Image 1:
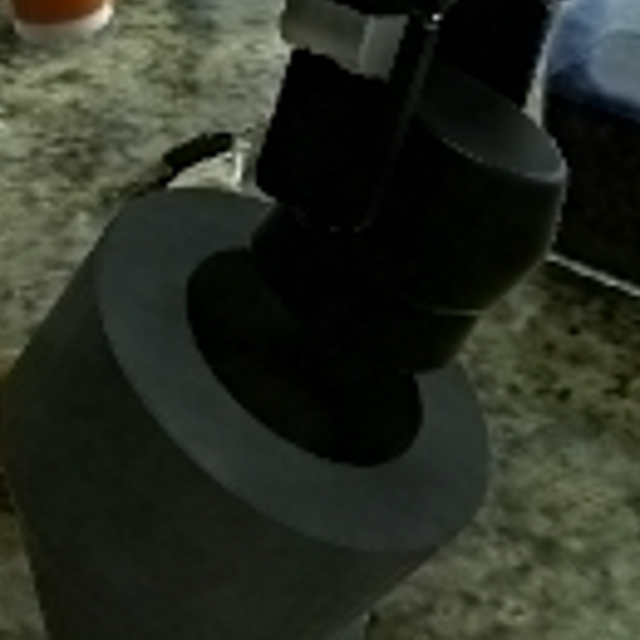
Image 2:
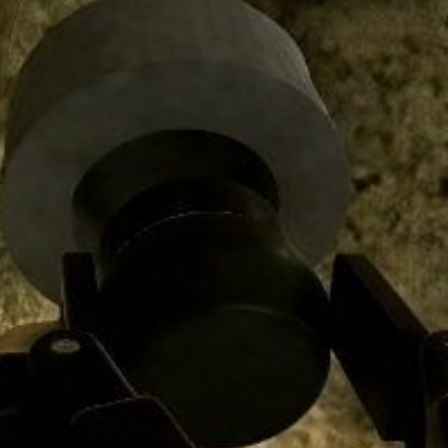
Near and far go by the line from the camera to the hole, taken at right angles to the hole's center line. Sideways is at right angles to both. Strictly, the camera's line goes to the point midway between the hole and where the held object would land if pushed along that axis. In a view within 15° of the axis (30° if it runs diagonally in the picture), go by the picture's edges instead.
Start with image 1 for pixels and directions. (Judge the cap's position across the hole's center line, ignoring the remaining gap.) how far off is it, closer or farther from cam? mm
farther, 2.5 mm
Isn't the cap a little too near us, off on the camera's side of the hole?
No
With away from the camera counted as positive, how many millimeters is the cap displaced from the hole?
2.5 mm
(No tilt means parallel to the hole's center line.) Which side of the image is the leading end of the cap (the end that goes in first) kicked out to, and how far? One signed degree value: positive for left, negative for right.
-6°
